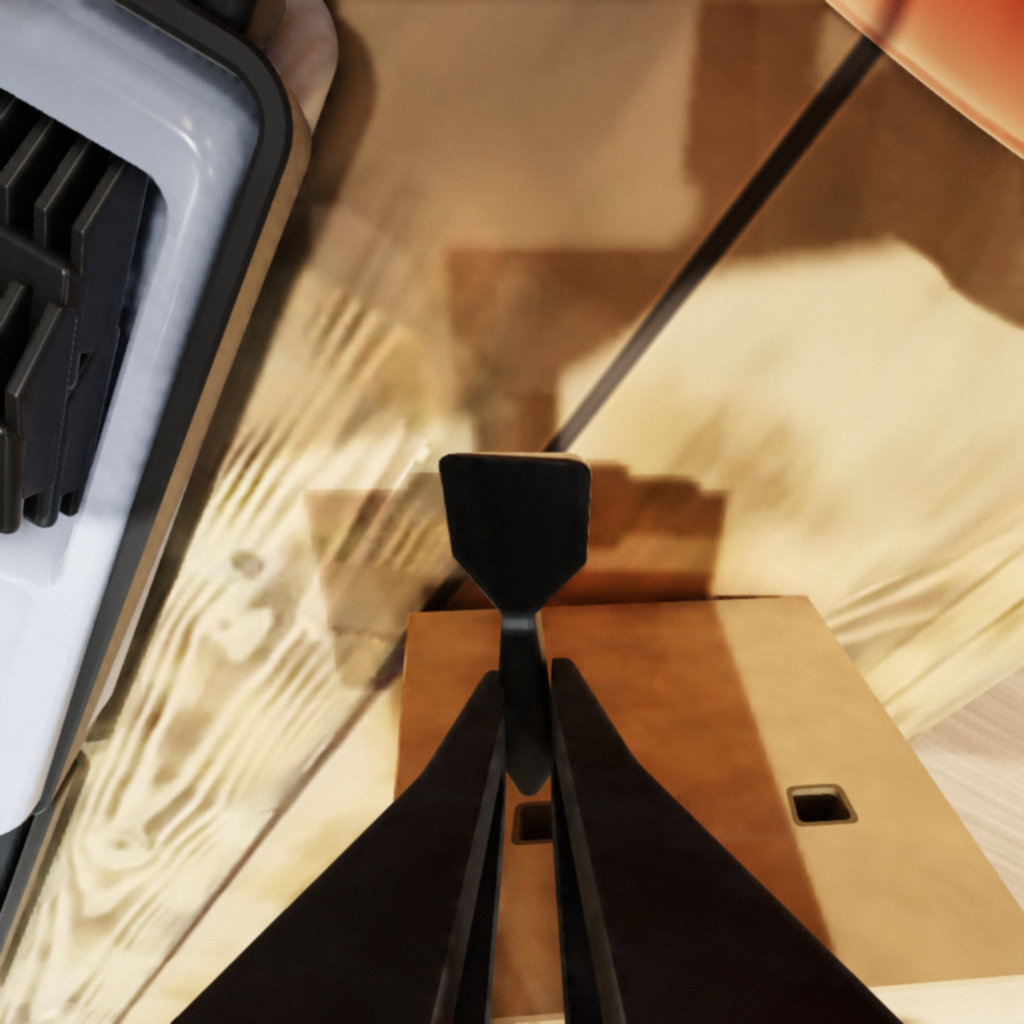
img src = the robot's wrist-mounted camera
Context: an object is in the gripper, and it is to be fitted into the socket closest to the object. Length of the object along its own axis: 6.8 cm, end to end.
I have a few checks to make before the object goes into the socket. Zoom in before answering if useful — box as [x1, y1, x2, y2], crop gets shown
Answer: [350, 560, 700, 910]
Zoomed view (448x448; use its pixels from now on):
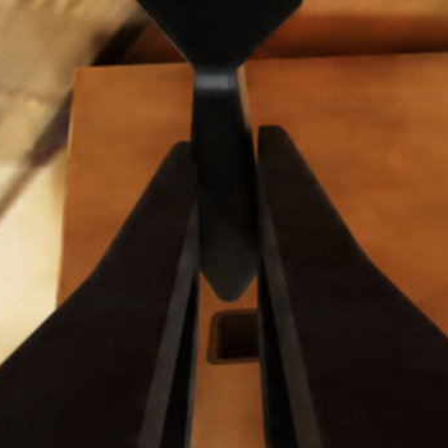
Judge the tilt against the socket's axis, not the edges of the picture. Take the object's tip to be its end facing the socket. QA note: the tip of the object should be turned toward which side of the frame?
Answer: Left
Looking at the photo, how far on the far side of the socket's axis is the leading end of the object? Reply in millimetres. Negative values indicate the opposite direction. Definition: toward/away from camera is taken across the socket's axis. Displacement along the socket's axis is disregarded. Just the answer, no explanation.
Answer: -4.3
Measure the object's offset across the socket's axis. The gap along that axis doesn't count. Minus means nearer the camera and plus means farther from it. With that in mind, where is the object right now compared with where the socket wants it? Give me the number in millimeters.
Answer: -4.3 mm
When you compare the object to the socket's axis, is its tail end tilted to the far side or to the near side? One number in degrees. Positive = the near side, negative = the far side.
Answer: 0.7
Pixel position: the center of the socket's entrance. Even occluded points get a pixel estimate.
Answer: [248, 335]
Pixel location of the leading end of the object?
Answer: [232, 291]
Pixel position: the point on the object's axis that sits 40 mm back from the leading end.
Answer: [221, 70]
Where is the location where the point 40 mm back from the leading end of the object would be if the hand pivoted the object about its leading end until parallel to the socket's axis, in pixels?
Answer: [242, 68]
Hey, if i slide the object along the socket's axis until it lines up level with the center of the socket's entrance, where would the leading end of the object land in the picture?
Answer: [229, 360]
